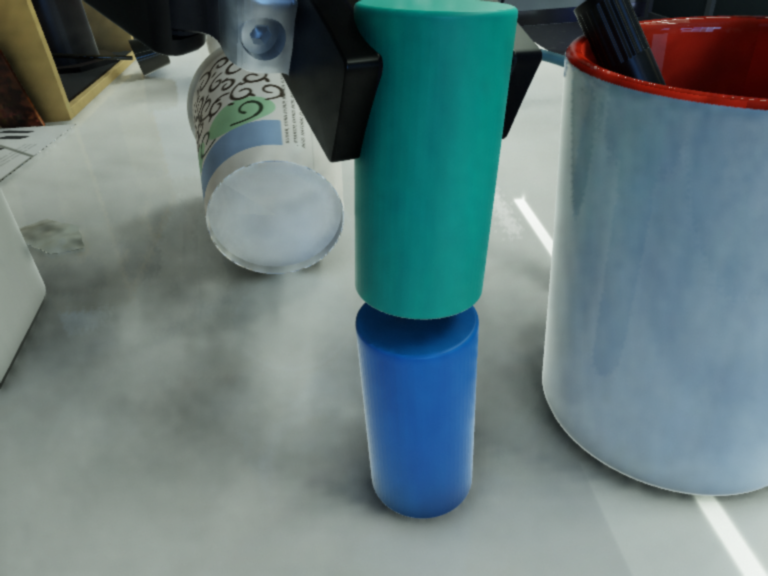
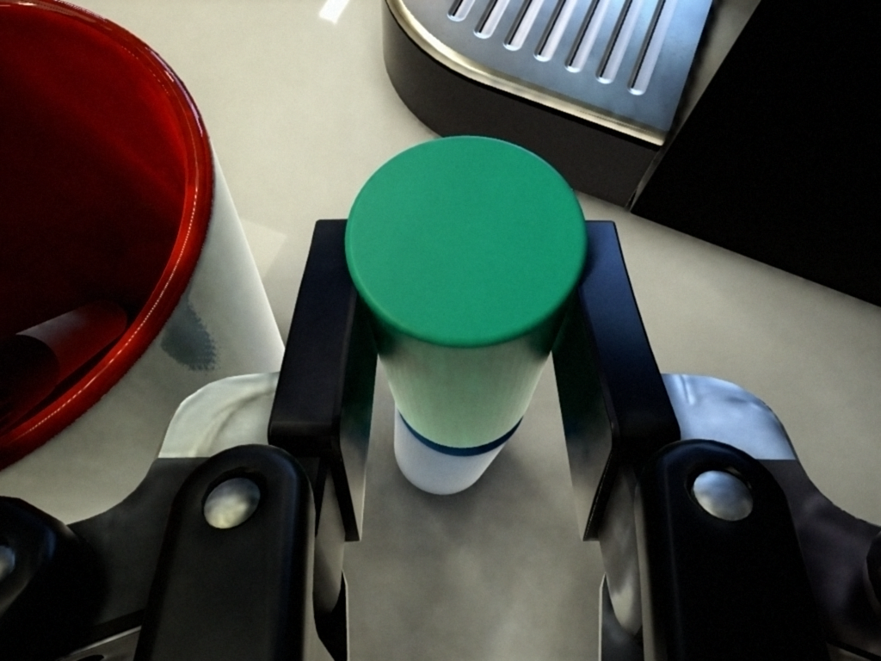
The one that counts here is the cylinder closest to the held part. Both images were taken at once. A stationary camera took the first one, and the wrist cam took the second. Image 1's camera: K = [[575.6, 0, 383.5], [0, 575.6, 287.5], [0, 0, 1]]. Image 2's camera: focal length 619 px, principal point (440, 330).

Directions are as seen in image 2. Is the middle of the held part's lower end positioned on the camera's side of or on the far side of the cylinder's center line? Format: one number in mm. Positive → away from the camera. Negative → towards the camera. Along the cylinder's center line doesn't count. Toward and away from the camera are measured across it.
-1
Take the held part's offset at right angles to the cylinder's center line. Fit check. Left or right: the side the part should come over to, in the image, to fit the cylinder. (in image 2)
Right
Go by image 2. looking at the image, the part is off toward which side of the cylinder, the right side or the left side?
the left side
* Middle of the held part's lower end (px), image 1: (418, 285)
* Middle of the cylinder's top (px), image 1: (416, 316)
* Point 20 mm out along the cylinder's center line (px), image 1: (414, 243)
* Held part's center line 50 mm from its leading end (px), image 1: (432, 55)
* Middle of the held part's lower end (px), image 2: (462, 378)
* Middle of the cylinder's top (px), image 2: (461, 388)
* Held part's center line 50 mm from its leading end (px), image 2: (464, 266)
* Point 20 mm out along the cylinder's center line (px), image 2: (472, 358)
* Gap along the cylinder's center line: 8 mm
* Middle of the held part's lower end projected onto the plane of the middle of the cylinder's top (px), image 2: (458, 390)
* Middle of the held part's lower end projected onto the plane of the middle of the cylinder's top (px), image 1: (418, 314)
